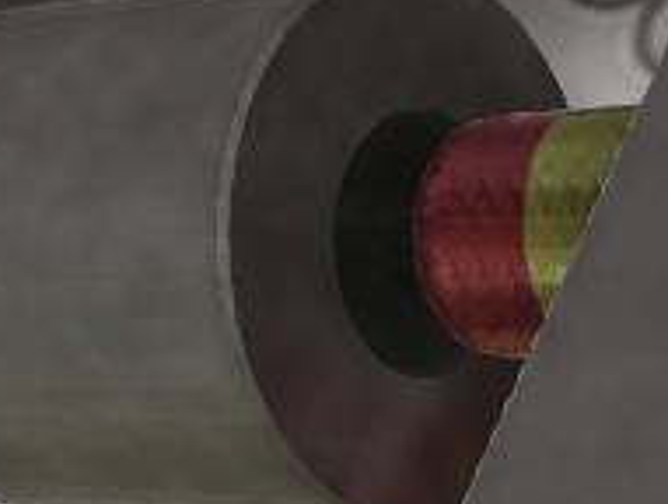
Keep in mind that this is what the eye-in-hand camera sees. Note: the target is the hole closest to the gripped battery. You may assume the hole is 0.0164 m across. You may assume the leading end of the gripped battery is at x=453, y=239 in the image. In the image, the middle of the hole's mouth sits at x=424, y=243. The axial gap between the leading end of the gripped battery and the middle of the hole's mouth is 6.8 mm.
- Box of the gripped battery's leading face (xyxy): [393, 136, 509, 342]
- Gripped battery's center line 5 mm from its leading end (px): x=526, y=235
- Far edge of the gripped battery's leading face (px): x=509, y=237
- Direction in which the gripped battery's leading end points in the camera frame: [-0.77, 0.08, 0.63]
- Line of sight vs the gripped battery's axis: 56 degrees
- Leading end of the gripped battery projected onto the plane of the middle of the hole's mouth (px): x=365, y=242
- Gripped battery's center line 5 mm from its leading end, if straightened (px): x=521, y=236
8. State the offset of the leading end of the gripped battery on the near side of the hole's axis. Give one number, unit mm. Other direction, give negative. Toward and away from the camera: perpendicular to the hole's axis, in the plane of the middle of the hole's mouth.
5.4
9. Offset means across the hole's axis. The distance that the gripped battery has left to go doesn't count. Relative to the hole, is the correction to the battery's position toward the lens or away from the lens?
Away from the lens
